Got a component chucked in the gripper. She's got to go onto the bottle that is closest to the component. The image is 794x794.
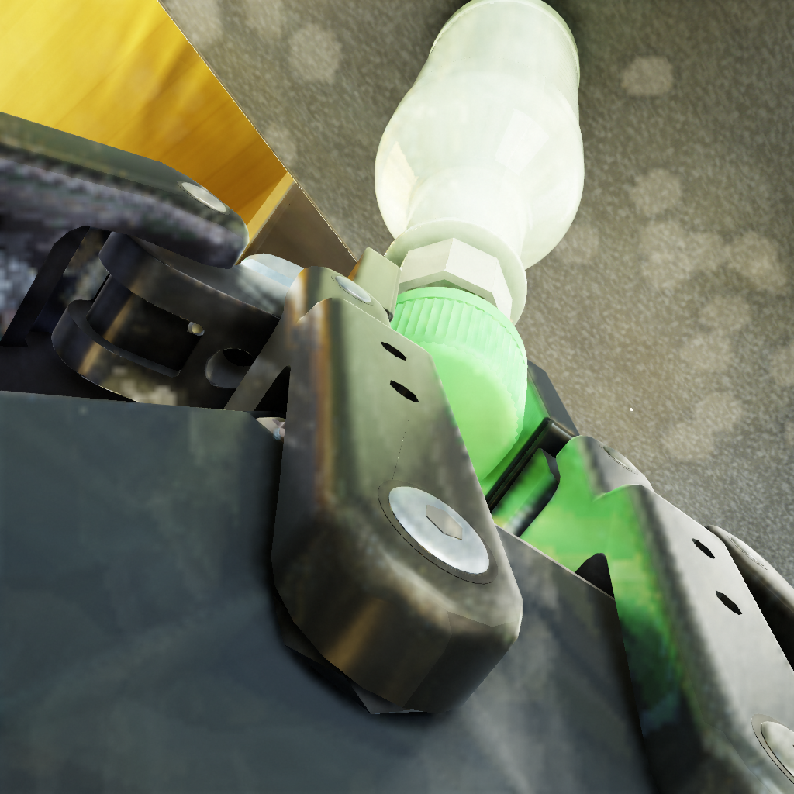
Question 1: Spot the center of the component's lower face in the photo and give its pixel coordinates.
x=440, y=364

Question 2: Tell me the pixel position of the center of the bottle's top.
x=441, y=330

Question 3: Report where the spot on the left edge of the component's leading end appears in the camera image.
x=357, y=345

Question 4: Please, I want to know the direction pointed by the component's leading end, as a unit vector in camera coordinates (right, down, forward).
[0.17, -0.54, 0.83]

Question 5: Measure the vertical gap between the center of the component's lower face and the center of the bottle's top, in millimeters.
9.9 mm

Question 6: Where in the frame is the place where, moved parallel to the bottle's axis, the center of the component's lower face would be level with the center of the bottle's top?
x=448, y=331

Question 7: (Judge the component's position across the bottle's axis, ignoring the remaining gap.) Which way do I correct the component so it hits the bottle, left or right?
left

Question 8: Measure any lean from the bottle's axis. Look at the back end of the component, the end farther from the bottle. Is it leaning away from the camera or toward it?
Toward it

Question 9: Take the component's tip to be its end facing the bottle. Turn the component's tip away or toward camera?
toward
